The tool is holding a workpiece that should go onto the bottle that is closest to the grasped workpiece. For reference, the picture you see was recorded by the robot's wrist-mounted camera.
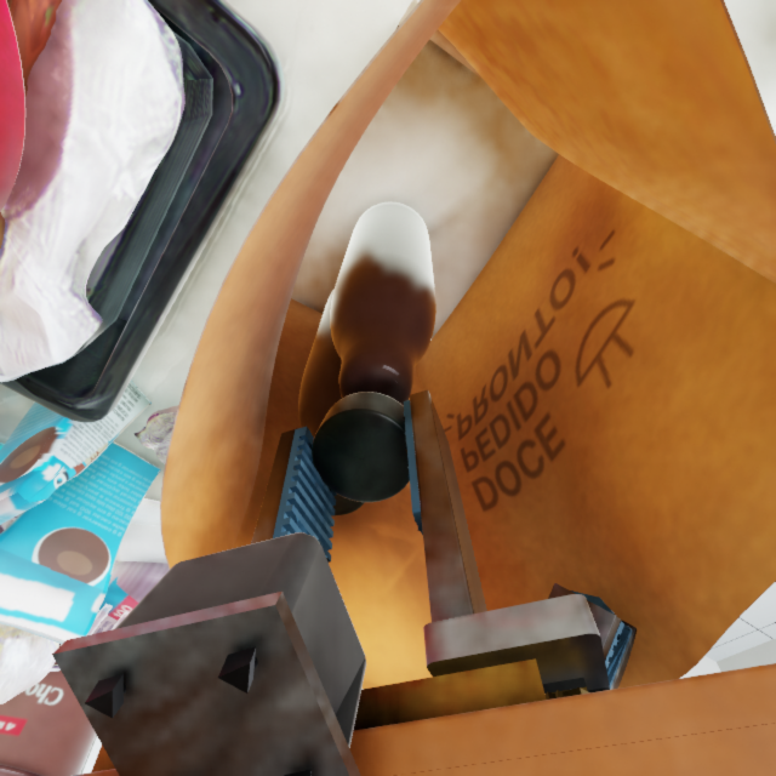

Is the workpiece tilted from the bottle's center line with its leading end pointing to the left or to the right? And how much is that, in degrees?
Right, 6°
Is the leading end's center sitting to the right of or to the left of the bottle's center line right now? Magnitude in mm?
Left, 0.2 mm
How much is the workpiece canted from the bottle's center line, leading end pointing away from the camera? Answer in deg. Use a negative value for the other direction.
13
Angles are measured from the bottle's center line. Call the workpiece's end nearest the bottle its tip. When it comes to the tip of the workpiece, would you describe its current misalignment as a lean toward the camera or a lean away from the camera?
Away
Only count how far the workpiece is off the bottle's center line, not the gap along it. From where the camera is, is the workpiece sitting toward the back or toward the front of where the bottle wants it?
back
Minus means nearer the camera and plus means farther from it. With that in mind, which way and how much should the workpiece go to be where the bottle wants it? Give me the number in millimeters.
-3.2 mm
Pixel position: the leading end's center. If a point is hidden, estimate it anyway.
(370, 435)
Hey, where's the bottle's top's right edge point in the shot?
(404, 398)
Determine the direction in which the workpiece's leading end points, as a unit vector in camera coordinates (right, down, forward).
[0.11, -0.36, 0.93]
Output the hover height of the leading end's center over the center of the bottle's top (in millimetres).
17.8 mm
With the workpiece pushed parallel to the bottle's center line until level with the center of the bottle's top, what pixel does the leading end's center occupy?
(373, 403)
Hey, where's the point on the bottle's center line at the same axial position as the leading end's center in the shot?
(371, 428)
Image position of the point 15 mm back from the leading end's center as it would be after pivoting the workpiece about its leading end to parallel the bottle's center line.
(366, 469)
